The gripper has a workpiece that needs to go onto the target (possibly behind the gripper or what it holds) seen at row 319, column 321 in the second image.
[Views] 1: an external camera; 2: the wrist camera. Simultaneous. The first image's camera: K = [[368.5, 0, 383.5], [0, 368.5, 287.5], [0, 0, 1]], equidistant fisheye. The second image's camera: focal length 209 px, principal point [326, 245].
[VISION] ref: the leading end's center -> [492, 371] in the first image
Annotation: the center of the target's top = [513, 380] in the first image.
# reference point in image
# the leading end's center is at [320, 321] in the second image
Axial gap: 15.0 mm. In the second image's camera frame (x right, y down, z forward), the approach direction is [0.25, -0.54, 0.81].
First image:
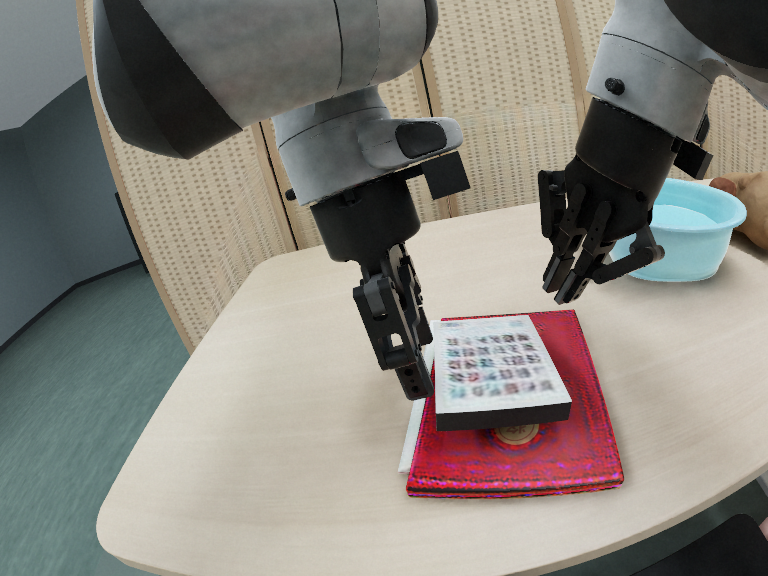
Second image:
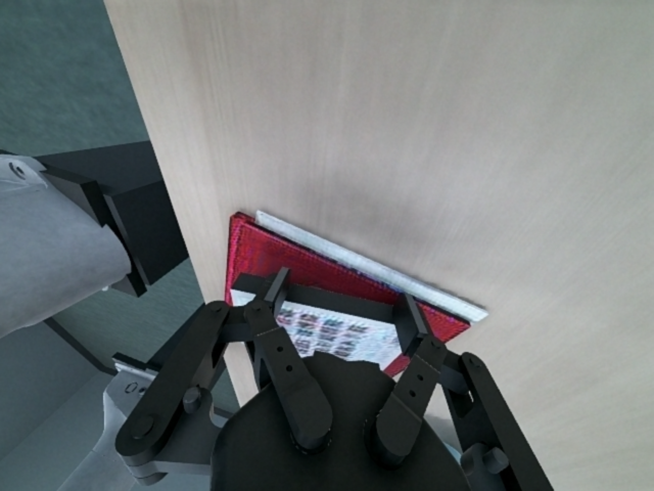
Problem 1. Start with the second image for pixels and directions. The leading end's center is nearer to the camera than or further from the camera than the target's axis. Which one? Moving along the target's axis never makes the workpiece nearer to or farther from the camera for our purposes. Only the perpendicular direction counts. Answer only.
nearer

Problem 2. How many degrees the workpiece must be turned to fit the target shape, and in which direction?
9° clockwise

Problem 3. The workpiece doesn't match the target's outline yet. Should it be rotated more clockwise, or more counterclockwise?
It should be rotated more clockwise.

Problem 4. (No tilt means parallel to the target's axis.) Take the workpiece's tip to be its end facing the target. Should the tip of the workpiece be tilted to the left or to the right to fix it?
The tip should be tilted to the right.

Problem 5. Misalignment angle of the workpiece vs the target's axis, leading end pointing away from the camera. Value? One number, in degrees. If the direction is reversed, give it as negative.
-6
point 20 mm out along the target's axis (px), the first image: [512, 363]
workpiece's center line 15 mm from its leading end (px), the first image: [492, 356]
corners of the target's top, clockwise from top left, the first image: [440, 317], [574, 306], [625, 481], [404, 490]
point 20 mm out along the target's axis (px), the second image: [315, 336]
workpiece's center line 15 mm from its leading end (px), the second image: [318, 337]
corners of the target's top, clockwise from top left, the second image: [228, 215], [473, 326], [381, 388], [222, 315]
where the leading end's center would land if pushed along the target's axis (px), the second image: [324, 309]
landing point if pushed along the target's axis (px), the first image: [493, 384]
